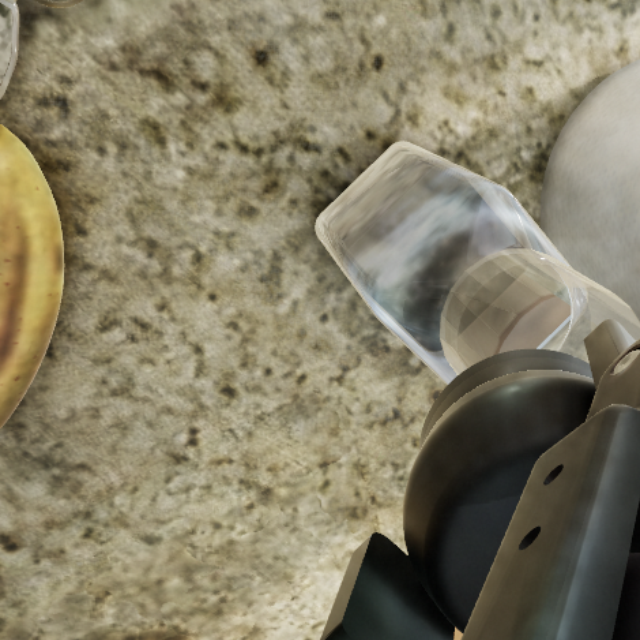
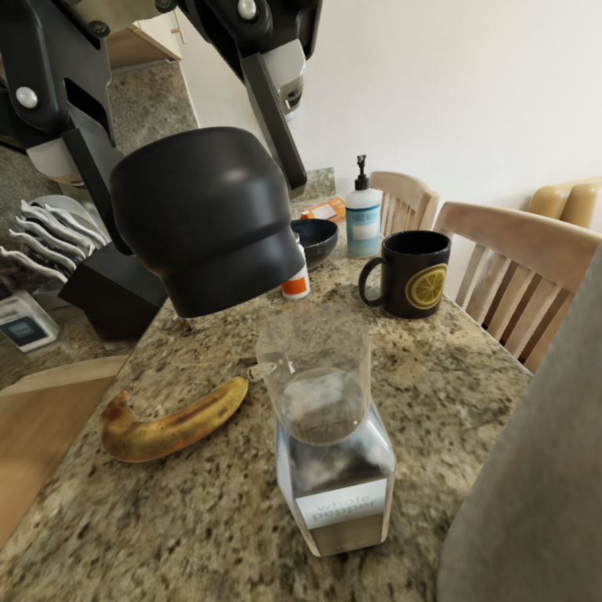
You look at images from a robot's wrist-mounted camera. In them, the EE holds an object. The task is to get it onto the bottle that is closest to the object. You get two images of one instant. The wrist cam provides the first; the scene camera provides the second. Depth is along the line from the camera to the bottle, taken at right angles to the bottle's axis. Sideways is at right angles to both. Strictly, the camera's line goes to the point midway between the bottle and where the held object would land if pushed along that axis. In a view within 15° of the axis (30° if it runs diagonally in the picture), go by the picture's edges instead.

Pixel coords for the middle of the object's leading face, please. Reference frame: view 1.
(528, 453)
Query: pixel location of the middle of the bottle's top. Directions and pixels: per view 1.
(572, 373)
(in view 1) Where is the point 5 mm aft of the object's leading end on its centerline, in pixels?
(531, 462)
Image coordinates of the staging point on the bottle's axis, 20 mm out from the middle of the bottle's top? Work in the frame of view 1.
(611, 406)
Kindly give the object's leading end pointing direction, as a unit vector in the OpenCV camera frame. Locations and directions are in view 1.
[-0.11, -0.30, 0.95]
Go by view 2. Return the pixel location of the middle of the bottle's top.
(311, 335)
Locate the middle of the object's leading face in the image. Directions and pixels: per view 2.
(243, 284)
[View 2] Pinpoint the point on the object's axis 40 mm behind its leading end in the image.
(190, 167)
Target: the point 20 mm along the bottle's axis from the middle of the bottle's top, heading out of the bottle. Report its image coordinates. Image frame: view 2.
(303, 291)
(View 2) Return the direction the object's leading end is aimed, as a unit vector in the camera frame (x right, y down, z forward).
[0.33, 0.88, 0.33]
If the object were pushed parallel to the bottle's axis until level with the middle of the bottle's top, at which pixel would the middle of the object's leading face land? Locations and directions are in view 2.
(258, 331)
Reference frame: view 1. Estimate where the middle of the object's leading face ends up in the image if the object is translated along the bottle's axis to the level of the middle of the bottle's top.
(492, 410)
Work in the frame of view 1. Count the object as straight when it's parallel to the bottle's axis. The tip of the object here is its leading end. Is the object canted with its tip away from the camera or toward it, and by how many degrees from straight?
Tip away from the camera, 15°
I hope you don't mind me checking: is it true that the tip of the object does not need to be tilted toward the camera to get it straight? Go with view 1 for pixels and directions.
No
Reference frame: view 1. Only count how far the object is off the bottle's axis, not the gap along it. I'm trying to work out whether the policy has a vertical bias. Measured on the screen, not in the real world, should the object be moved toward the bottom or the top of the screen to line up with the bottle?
Top
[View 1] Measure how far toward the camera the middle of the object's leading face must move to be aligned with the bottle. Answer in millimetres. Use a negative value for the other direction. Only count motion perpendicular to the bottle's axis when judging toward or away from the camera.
-9.2
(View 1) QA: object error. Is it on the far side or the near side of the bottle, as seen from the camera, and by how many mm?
Near side, 9.2 mm
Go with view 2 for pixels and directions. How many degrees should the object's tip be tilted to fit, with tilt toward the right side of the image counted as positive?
-8°
